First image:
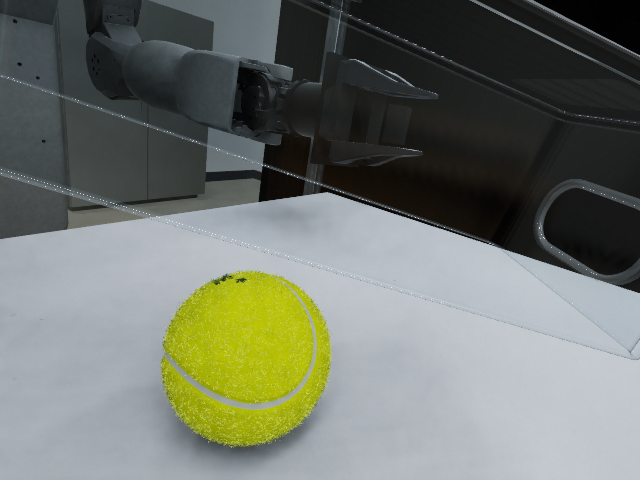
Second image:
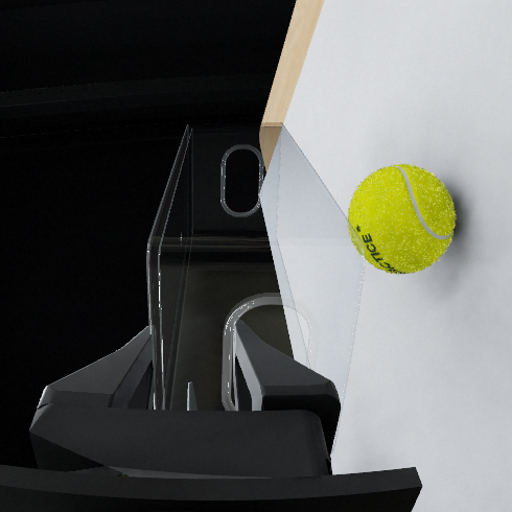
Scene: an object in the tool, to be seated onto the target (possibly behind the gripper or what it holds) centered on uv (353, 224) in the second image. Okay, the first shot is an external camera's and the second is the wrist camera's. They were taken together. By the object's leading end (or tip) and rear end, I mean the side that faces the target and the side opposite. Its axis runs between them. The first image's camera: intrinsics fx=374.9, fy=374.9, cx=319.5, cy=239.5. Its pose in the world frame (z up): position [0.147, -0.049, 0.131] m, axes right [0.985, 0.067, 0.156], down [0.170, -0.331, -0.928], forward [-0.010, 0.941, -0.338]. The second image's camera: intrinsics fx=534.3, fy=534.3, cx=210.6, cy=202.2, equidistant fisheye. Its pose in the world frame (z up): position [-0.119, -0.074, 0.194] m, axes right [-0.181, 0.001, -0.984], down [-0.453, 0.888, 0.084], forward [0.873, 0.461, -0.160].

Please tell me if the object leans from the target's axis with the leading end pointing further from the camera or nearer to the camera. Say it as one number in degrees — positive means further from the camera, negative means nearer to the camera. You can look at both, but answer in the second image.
-9

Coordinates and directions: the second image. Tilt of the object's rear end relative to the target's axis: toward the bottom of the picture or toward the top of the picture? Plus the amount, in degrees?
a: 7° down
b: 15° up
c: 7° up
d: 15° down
c

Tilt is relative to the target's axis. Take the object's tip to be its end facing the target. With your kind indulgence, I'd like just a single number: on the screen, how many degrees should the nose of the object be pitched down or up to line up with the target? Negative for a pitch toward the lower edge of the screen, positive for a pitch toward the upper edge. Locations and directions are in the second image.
+7°

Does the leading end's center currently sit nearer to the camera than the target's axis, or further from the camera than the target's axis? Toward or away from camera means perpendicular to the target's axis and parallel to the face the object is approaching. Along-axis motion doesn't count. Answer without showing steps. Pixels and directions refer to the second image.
Further

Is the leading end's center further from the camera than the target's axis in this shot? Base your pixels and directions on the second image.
Yes

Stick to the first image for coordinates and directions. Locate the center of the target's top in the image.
(256, 282)

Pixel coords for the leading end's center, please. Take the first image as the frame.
(279, 200)

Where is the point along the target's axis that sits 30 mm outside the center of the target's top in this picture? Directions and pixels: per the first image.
(264, 205)

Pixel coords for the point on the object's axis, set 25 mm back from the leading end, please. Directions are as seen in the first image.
(302, 136)

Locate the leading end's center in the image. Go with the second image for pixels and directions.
(302, 240)

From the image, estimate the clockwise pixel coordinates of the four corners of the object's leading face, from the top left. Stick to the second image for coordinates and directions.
(281, 121), (368, 248), (332, 461), (276, 237)

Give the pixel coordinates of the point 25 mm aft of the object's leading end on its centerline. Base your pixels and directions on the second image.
(259, 240)

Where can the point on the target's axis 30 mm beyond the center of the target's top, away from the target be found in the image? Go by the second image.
(305, 229)

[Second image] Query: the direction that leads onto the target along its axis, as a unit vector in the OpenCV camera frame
[0.98, -0.08, 0.16]

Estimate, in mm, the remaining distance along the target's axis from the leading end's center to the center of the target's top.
30 mm

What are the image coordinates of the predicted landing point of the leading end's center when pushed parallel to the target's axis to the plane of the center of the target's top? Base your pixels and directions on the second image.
(349, 235)

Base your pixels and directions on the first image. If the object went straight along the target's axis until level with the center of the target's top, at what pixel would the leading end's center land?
(270, 273)

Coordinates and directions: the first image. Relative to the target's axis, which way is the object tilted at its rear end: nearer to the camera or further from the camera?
Nearer

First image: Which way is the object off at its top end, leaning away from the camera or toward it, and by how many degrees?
Toward the camera, 2°
